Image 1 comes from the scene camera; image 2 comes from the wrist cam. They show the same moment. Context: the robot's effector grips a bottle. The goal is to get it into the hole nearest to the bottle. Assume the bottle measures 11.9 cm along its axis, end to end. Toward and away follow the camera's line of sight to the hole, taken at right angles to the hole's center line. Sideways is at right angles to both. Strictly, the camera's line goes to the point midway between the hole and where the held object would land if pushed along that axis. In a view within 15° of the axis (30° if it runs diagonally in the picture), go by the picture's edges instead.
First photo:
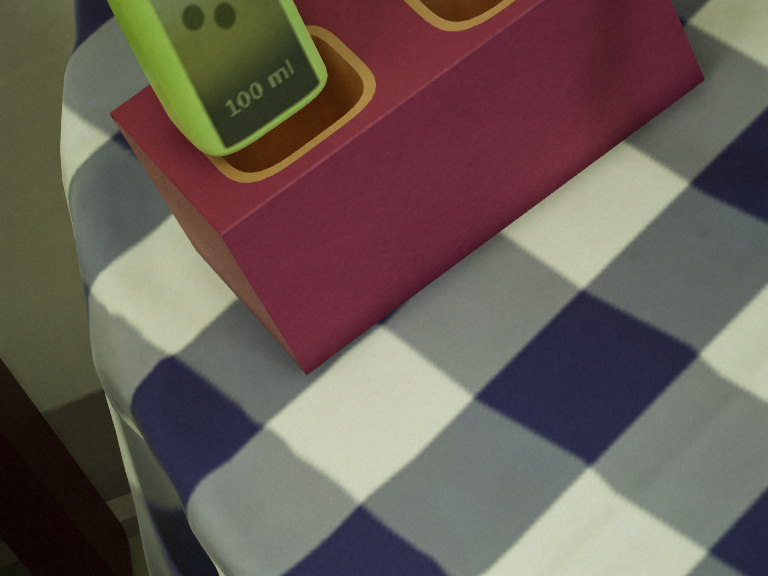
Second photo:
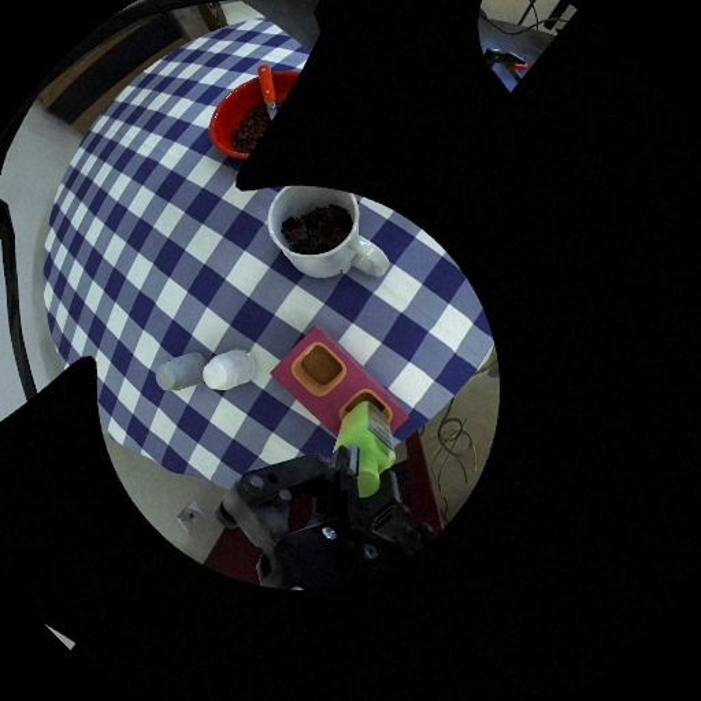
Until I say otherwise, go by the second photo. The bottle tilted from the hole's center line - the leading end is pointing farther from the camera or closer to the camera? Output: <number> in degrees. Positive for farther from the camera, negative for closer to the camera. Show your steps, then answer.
If it were straight, the bottle would be seen about 20° from end-on
It's seen about 21° from end-on
Its rear end leans 21 - 20 = 1° farther from the camera, so its leading end points closer to the camera
Answer: -1

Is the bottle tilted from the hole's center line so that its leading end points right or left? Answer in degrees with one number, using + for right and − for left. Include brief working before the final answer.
Leading end at [365, 422]
50 mm back along its center line: [364, 443]
If it were straight, that would be at [368, 442]
The difference has a component of 3.7 px left
At about 1.18 px/mm, that's 3.7 / 1.18 = 3.1 mm
Its rear end leans asin(3.1 / 50) = 4° that way, so its leading end points right
Answer: 4

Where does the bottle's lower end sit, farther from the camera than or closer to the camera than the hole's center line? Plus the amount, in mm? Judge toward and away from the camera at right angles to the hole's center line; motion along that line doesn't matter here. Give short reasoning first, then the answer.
The second photo: leading end at [365, 422], hole at [366, 414]
The first photo: leading end at [248, 95], hole at [278, 102]
Let g be the gap along the axis, d the offset away from the second photo's camera, and s the offset to the right in the second photo
s ≈ -1.5 mm
In the second photo it looks 8.0 mm out along the axis: 0.32 g + 0.95 d + 0.01 s = 8.0
In the first photo it looks 5.3 mm out along the axis: 0.77 g + 0.29 d - 0.56 s = 5.3
Solving: g = 3.0 mm, d = 7.4 mm
Answer: Farther, 7.4 mm
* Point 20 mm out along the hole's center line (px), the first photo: [248, 49]
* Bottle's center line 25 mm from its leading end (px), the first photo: [210, 25]
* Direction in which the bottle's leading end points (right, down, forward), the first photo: [0.36, 0.68, 0.64]
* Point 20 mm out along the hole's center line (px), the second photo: [367, 421]
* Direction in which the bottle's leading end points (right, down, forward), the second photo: [0.06, -0.11, 0.99]
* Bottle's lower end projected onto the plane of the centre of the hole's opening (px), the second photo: [365, 421]
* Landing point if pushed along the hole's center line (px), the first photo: [253, 103]
